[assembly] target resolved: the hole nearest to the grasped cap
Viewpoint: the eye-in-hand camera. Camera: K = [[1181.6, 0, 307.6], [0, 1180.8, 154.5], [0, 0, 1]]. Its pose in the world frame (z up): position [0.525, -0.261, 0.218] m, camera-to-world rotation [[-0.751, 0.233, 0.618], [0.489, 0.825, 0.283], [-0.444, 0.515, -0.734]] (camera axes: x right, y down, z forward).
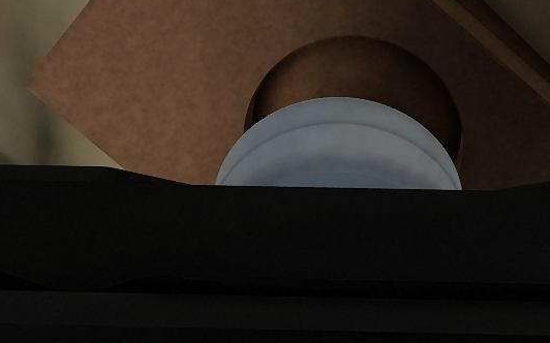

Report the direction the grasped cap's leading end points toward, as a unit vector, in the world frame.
[0.43, -0.11, -0.90]
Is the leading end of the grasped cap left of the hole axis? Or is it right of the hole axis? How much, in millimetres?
0.4 mm right
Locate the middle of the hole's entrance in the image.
[352, 143]
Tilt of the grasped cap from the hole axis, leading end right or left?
left
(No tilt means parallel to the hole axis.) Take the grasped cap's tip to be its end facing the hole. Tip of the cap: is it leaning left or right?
Left.
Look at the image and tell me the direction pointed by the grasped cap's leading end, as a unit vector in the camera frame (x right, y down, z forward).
[0.02, -0.45, 0.89]
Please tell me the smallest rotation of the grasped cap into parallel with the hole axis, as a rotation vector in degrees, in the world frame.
[10, -1, 5]
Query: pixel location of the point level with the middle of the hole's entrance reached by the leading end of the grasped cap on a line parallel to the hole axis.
[353, 145]
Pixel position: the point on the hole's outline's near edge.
[378, 38]
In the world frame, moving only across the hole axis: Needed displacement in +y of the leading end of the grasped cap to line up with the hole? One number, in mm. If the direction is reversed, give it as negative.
-0.4
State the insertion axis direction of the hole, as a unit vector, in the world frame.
[0.44, 0.09, -0.89]
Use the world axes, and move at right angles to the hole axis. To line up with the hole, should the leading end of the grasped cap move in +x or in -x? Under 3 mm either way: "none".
none
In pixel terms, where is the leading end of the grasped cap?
[337, 209]
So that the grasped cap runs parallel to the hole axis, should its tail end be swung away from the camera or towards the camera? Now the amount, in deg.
9° towards
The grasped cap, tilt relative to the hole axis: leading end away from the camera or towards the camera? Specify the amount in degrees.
9° towards
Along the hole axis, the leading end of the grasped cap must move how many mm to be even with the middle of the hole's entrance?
38.2 mm
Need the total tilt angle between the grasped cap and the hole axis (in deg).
11
